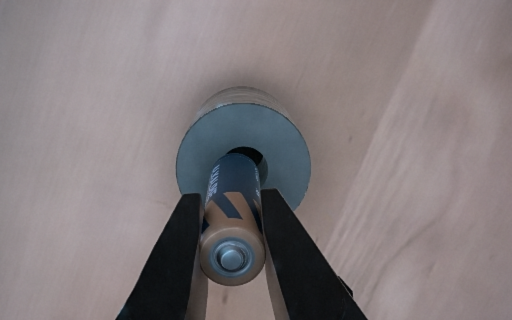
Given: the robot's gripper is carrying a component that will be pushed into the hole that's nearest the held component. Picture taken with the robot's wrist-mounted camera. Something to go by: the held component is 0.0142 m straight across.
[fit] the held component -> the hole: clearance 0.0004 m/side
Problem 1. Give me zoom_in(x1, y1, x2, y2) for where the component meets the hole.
zoom_in(170, 130, 330, 290)
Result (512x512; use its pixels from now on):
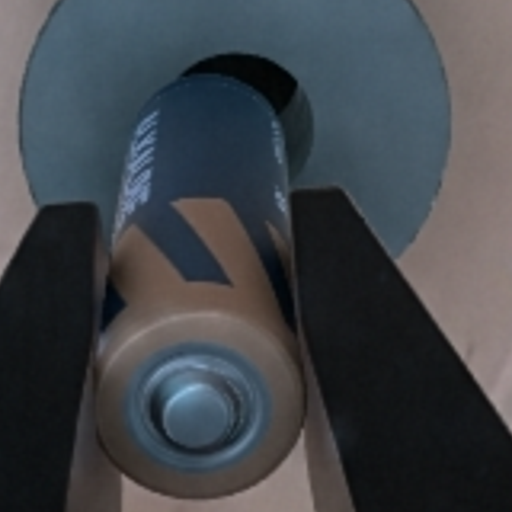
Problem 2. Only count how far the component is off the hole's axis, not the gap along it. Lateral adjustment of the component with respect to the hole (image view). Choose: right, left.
Right
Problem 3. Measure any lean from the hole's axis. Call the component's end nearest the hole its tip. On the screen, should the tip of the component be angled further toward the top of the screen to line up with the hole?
No
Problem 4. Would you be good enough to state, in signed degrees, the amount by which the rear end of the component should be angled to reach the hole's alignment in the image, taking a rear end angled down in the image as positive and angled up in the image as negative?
-5°
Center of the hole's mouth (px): (235, 129)
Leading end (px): (206, 145)
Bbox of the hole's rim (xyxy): [156, 52, 314, 205]
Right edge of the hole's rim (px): (314, 129)
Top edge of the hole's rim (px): (235, 52)
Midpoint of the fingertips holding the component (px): (197, 243)
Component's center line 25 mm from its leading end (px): (202, 256)
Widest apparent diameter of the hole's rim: 158 px
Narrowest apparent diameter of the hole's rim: 152 px
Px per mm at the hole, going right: 10.5
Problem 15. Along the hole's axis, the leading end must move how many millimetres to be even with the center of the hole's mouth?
Hard to tell when looking along the axis: probably 0 to 13 mm. A look from the side would help.
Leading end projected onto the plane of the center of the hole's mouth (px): (207, 128)
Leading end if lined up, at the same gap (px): (236, 146)
